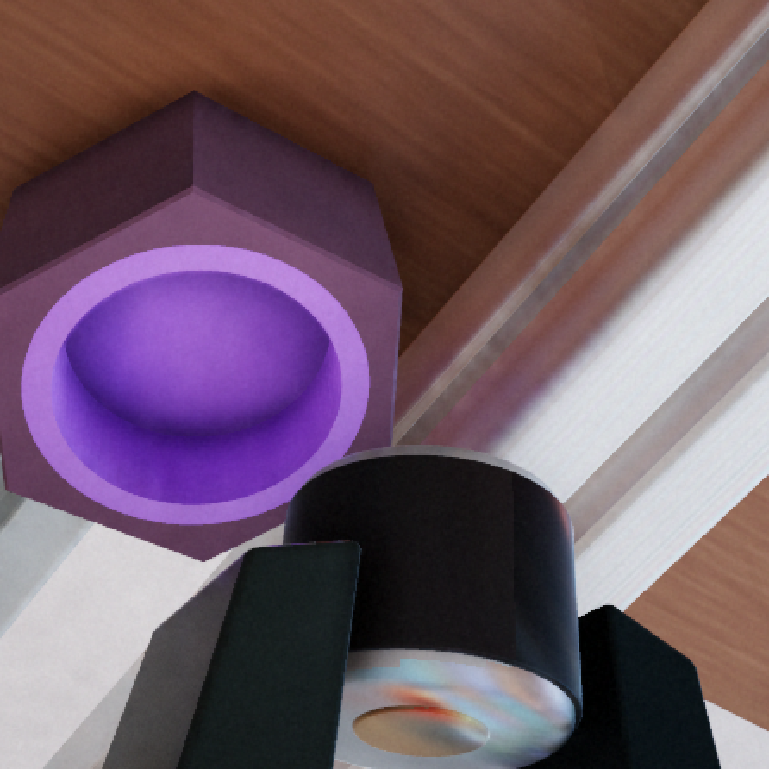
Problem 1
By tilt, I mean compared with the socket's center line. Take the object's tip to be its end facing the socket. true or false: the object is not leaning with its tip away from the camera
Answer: true

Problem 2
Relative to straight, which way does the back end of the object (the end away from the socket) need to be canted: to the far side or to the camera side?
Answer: Camera side

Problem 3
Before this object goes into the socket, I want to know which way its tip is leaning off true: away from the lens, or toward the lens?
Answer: Toward the lens

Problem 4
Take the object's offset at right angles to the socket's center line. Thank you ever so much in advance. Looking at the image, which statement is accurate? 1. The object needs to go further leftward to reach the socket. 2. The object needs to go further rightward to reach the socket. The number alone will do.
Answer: 1

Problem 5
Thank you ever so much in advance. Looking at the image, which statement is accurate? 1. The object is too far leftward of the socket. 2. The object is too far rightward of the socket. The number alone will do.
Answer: 2

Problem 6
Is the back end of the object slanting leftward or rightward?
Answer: It slants leftward.

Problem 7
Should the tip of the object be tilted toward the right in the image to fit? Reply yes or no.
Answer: no

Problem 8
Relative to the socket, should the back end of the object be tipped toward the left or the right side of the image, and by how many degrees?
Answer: Toward the right side, 12 degrees
